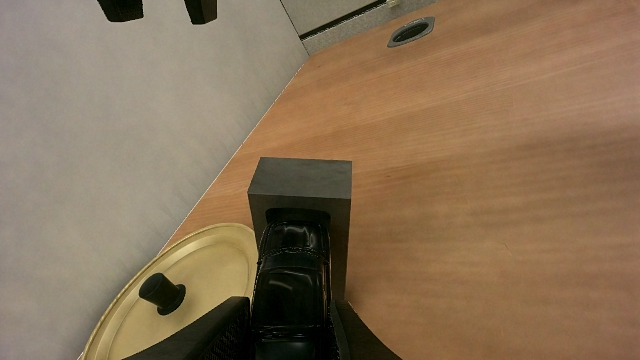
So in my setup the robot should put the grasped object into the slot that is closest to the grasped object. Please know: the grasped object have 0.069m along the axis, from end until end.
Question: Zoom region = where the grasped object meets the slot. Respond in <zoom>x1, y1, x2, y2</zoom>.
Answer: <zoom>160, 80, 440, 360</zoom>
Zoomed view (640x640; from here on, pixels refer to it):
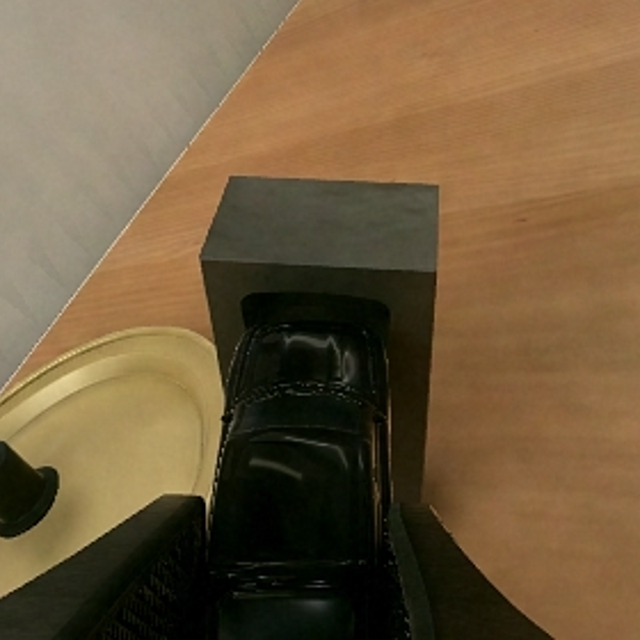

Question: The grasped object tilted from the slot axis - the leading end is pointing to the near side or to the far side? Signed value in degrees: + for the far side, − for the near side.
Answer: -5

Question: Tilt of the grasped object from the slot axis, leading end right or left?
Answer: Left

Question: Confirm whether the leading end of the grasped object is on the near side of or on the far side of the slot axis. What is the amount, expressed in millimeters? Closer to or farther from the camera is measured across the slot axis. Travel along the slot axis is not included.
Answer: Near side, 0.4 mm

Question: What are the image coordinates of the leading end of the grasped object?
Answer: (312, 327)

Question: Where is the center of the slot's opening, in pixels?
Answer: (315, 318)

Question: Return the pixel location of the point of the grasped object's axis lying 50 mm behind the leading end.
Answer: (296, 603)

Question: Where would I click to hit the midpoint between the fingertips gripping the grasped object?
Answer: (301, 557)

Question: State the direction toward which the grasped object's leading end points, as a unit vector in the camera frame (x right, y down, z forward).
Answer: [0.00, -0.70, 0.71]

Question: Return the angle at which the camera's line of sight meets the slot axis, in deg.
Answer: 45 degrees

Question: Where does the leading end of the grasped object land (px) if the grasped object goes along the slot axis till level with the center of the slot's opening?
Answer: (314, 317)

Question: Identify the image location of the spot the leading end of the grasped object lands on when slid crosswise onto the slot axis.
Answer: (313, 329)
